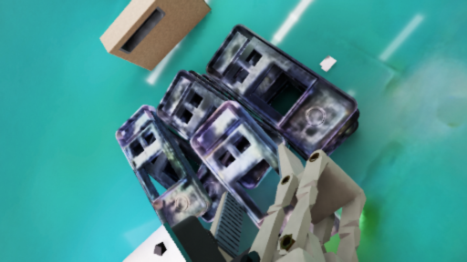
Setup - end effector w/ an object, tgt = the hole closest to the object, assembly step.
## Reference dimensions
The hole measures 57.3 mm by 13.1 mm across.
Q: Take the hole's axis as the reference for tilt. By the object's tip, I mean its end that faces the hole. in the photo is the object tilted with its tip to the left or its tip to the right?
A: left
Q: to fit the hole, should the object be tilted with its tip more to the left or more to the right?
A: right
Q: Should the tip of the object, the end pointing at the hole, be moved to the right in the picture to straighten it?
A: Yes
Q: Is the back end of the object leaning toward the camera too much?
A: No
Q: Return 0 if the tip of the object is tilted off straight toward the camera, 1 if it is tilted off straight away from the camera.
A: 0
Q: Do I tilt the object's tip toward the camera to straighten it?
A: No.
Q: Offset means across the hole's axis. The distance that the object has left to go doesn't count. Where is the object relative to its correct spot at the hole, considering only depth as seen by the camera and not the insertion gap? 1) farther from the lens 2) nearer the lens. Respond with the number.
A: 2
